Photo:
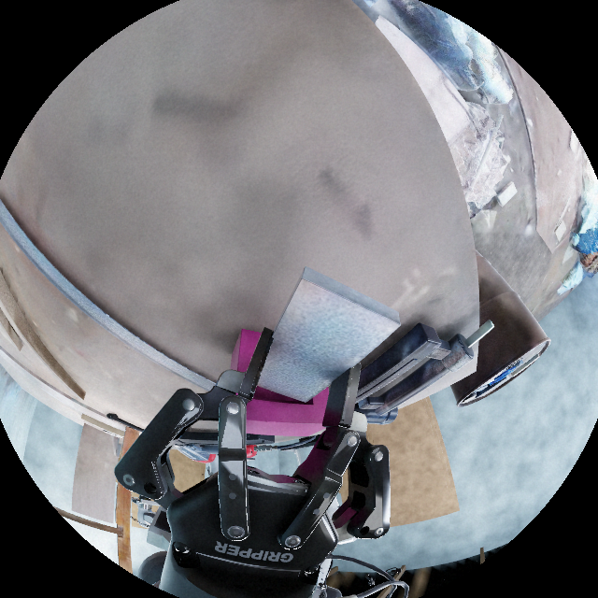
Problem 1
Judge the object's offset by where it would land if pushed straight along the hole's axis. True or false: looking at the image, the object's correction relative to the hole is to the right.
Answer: True
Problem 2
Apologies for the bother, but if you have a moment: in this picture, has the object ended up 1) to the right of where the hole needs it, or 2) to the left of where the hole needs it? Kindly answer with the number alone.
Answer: 2
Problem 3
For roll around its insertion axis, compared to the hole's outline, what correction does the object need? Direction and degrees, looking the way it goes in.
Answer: Counterclockwise 14°
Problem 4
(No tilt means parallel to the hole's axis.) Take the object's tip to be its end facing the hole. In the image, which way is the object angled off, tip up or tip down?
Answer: Tip up
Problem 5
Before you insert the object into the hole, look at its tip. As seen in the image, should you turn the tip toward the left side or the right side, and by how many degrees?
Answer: The left side, 3 degrees
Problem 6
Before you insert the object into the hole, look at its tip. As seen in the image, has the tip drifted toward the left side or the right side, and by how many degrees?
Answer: The right side, 3 degrees
